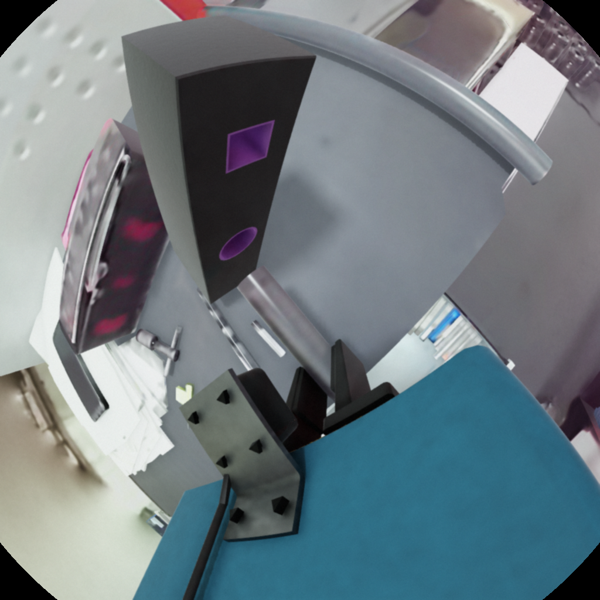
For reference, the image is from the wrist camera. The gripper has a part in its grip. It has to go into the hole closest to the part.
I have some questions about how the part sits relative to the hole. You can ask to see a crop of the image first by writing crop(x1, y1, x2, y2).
crop(140, 190, 320, 370)
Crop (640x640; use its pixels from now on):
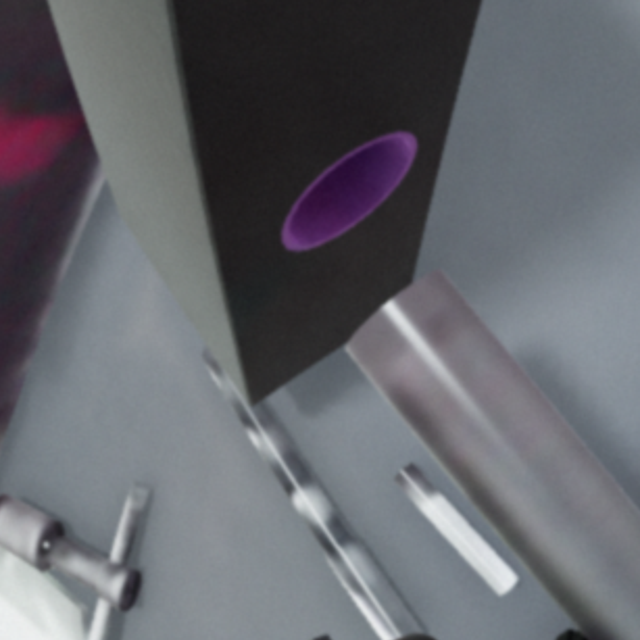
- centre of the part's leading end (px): (388, 303)
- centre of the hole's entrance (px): (350, 193)
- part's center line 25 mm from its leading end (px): (484, 421)
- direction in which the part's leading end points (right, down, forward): [-0.63, -0.77, -0.02]
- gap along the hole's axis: 18.7 mm
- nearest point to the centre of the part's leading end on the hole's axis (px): (416, 276)
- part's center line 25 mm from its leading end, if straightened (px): (481, 422)
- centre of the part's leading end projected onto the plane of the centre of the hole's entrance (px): (324, 220)

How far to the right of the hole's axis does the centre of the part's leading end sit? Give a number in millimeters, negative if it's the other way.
-6.3

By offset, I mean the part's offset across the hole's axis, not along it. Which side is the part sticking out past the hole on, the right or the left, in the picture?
left

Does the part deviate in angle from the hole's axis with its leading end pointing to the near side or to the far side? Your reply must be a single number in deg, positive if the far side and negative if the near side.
-6

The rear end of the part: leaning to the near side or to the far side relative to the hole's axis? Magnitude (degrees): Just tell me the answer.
6 degrees to the far side
